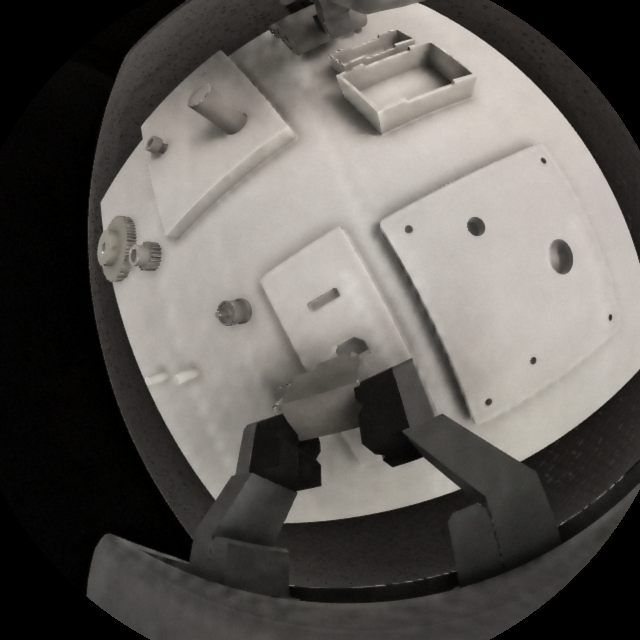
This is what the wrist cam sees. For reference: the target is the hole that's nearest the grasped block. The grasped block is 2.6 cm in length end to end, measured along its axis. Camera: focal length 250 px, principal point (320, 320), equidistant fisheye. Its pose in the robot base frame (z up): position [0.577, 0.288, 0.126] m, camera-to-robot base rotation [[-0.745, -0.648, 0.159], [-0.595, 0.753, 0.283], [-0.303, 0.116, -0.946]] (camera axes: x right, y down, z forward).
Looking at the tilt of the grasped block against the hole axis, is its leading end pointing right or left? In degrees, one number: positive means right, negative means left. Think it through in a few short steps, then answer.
Leading end at (338, 368)
20 mm back along its center line: (330, 401)
If it were straight, that would be at (320, 390)
The difference has a component of 9.0 px right
At about 3.72 px/mm, that's 9.0 / 3.72 = 2.4 mm
Its tail end leans asin(2.4 / 20) = 7° that way, so its leading end points left
So: -7
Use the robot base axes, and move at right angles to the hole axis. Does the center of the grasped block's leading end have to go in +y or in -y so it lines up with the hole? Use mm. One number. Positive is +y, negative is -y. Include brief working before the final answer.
Move right ≈ -3.5 mm, along [-0.78, -0.62, 0.00]
Move down in the image ≈ 2.8 mm, along [-0.62, 0.78, 0.00]
y: -3.5 × -0.62 + 2.8 × 0.78 = 4.4 mm
So: 4.4
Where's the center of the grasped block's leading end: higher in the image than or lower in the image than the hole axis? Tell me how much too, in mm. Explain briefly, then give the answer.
Leading end at (338, 368), hole at (348, 351)
Gap along the axis ≈ 34.0 mm
Pushed straight in, it lands at (355, 346)
Its miss has a component of 5.9 px up in the image
Scale that way ≈ 2.09 px/mm
Offset = 5.9 / 2.09 = 2.8 mm
So: higher, 2.8 mm
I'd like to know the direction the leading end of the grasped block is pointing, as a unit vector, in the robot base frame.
[0.18, -0.03, -0.98]
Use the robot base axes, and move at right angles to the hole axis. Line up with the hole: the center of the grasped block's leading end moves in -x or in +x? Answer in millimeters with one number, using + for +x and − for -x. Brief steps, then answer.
Move right ≈ -3.5 mm, along [-0.78, -0.62, 0.00]
Move down in the image ≈ 2.8 mm, along [-0.62, 0.78, 0.00]
x: -3.5 × -0.78 + 2.8 × -0.62 = 1.0 mm
So: 1.0
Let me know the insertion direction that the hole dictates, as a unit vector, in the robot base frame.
[0.00, 0.00, -1.00]
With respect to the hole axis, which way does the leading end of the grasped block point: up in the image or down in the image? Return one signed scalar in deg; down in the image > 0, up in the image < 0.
-8
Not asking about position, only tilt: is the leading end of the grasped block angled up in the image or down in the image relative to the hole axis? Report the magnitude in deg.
up, 8 deg
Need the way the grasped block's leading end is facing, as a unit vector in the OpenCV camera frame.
[0.18, -0.26, 0.95]
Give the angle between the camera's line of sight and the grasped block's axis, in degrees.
27 deg
